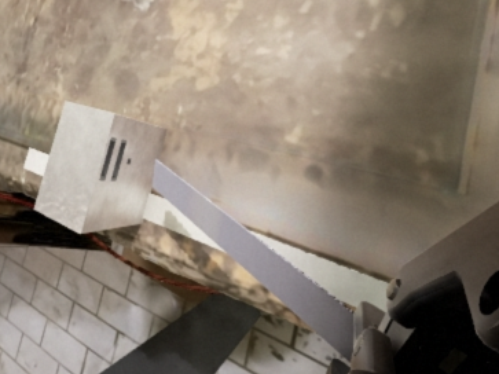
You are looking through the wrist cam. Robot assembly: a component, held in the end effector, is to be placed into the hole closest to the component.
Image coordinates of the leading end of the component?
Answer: (154, 173)
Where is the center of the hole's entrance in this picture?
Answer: (118, 160)
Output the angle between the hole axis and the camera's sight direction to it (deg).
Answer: 53.1
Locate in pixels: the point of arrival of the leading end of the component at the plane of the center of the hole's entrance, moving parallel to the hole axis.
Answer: (118, 160)
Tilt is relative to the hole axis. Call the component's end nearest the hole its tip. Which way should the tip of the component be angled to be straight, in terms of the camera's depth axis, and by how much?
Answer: Toward the camera, 12.8°
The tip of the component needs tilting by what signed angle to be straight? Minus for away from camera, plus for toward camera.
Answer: +12.8°
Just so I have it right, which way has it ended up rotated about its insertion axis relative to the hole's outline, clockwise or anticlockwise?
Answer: Anticlockwise
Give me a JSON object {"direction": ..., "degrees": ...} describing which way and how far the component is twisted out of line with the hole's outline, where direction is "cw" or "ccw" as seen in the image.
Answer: {"direction": "ccw", "degrees": 24.2}
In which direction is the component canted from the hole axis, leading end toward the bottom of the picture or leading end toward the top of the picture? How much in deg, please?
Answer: 15.1 deg up
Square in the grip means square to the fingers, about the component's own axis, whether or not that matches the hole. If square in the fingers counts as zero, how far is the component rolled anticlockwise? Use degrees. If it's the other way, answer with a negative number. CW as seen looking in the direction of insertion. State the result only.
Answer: 24.6
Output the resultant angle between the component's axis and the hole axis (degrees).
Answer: 19.7
